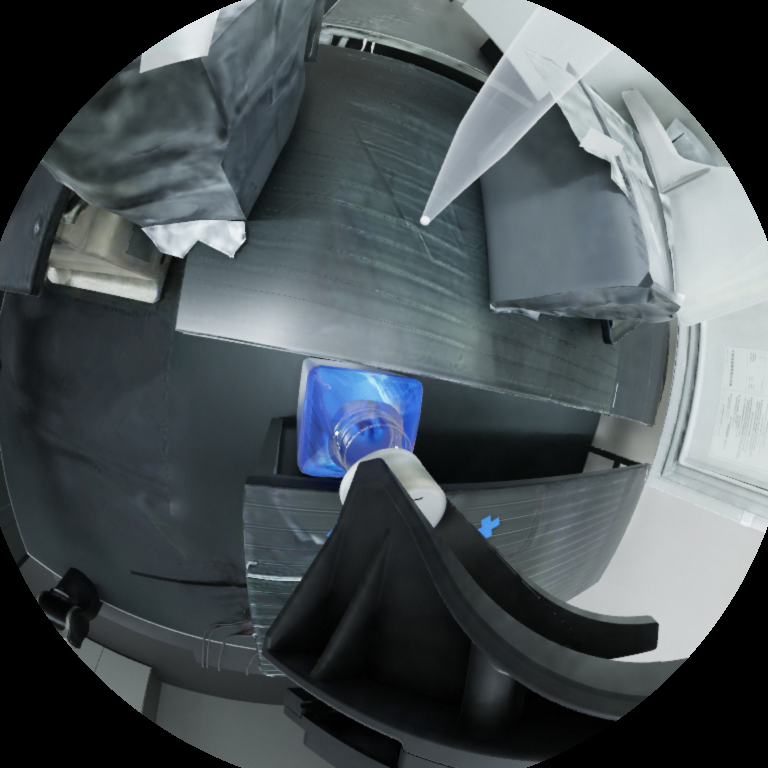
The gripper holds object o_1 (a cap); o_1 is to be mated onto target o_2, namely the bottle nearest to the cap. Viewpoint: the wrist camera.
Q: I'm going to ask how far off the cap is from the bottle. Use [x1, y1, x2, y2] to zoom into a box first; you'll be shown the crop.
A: [260, 360, 460, 560]
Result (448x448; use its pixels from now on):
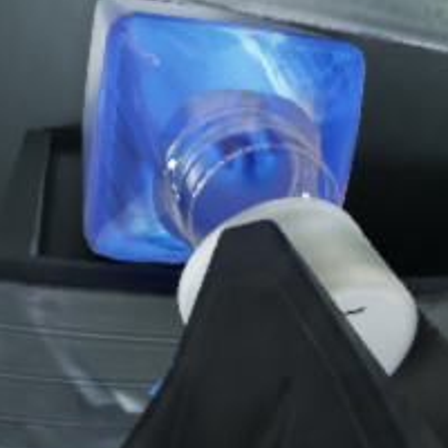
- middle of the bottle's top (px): (266, 217)
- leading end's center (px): (273, 278)
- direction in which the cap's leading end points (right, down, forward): [-0.38, -0.35, 0.85]
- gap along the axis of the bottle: 5.1 mm
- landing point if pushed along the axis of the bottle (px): (266, 267)
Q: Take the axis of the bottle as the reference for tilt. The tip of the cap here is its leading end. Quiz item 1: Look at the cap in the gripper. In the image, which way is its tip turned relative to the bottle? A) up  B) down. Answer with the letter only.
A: A
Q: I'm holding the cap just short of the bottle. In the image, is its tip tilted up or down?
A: Up
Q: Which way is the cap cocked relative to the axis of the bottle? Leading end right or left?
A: left
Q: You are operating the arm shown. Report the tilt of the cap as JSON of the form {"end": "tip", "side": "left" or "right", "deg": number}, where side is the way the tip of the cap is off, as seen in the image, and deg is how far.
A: {"end": "tip", "side": "left", "deg": 6}
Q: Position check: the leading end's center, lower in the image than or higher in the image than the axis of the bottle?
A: lower
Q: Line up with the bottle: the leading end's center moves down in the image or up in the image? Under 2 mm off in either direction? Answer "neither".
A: up
